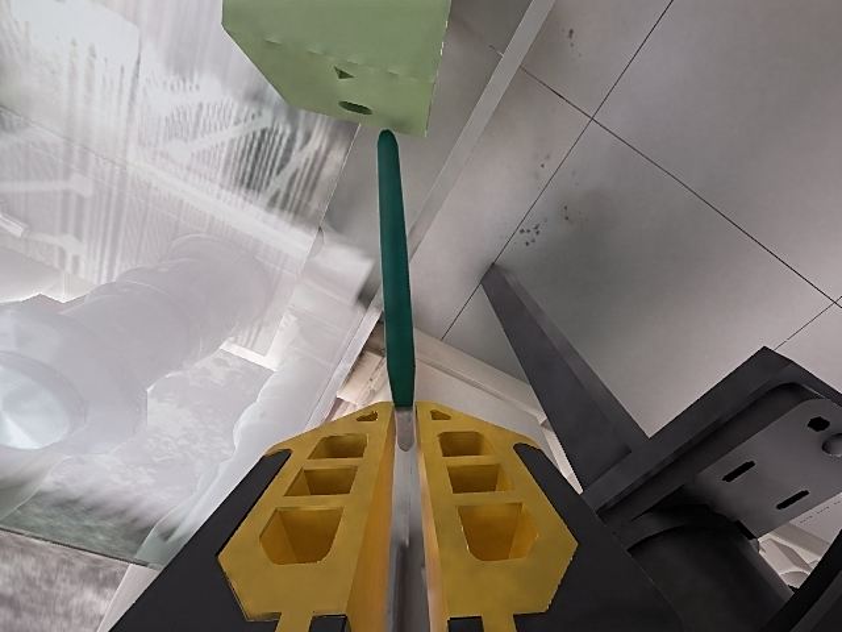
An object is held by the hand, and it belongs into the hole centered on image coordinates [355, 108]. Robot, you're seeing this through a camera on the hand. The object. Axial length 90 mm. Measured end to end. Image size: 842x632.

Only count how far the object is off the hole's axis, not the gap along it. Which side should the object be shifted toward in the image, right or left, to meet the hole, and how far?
Left, 7.7 mm
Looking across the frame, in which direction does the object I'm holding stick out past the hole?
To the right.
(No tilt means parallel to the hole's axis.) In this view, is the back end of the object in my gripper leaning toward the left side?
No
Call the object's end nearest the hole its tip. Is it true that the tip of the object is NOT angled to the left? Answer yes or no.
no
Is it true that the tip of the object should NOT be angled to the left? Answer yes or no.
yes
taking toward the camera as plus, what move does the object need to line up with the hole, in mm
+2.8 mm
